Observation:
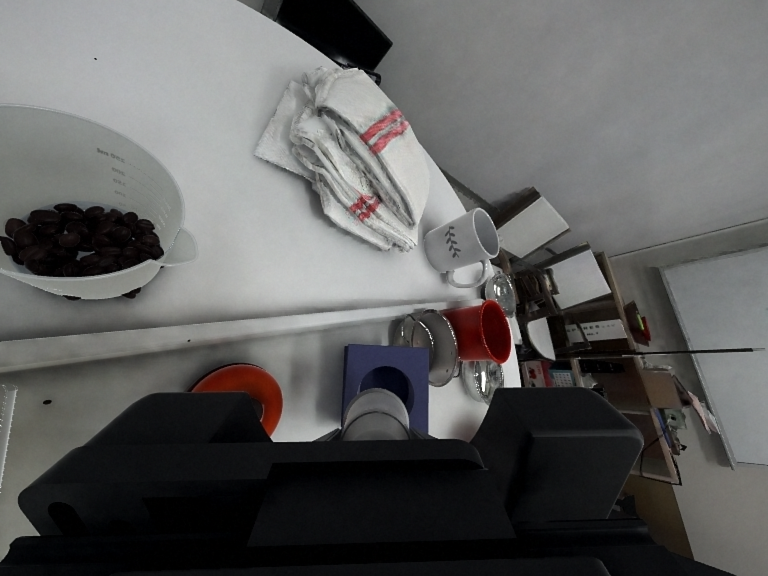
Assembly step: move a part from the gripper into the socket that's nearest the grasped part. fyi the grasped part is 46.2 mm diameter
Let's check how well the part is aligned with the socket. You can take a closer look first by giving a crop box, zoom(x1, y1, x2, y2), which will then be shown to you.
zoom(290, 360, 430, 500)
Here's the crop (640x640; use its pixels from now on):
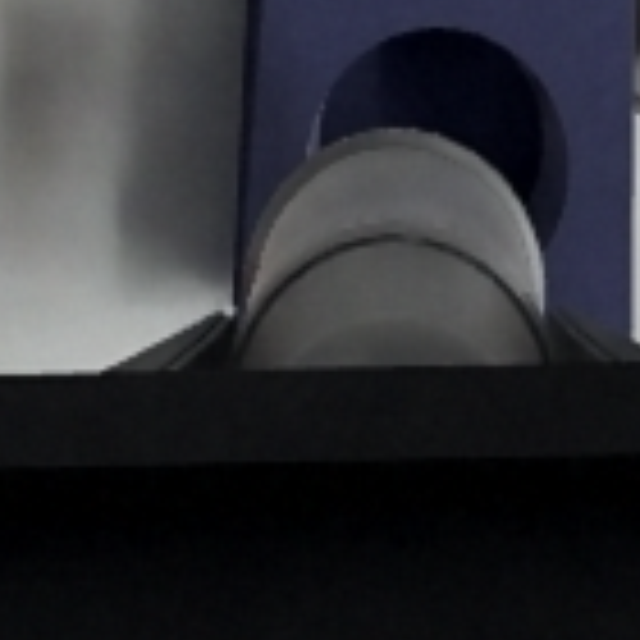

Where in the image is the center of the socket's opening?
[438, 164]

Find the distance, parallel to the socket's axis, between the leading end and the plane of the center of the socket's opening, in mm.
Unclear when looking along the axis: about 27 to 52 mm. A side view would help.

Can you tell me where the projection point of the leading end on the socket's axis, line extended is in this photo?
[449, 207]

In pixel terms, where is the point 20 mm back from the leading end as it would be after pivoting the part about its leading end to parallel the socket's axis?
[394, 324]

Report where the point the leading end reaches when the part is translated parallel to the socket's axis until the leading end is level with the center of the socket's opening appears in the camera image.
[393, 228]

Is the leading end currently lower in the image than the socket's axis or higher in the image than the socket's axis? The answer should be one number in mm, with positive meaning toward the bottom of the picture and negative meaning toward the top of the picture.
11.1

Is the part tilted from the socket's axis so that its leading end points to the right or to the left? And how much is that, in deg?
right, 0.5 degrees
